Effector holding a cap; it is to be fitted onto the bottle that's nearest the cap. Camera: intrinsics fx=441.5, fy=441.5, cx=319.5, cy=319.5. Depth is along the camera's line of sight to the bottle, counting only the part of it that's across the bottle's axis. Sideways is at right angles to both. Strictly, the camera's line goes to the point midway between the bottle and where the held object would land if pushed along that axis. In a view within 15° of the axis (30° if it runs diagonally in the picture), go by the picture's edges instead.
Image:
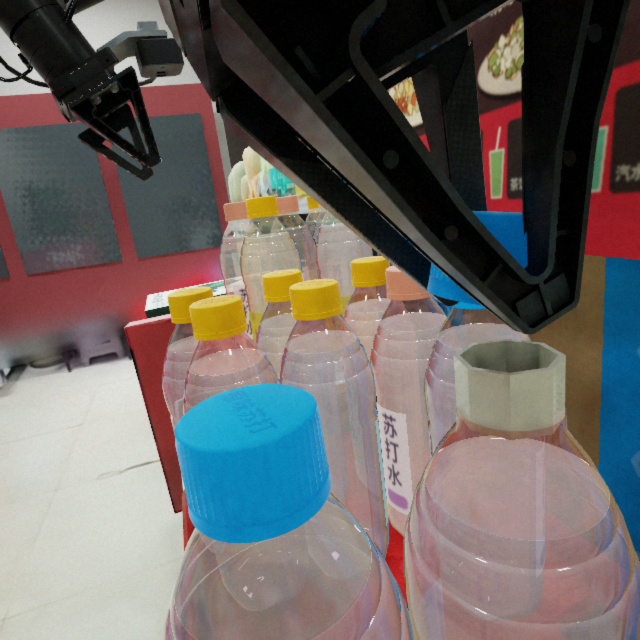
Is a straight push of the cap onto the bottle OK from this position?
No. Tilt the cap's back end 9 degrees left and 4 degrees towards the camera, pivoting on its lower end. Shift the cap 3 mm right. Then guide it straight on.
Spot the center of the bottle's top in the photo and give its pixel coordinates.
(507, 355)
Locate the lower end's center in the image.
(492, 295)
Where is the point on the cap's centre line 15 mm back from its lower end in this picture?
(501, 232)
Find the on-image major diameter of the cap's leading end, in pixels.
139 px
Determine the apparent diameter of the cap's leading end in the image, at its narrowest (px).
20 px
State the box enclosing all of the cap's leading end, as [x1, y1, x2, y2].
[427, 284, 565, 309]
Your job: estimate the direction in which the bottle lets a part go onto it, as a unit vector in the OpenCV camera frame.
[0.13, 0.96, 0.25]
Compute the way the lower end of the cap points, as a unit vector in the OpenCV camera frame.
[-0.04, 0.97, 0.24]
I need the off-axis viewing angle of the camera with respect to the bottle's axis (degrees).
69 degrees
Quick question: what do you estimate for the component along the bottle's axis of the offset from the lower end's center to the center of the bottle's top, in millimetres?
16 mm
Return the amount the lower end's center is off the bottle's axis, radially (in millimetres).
3 mm
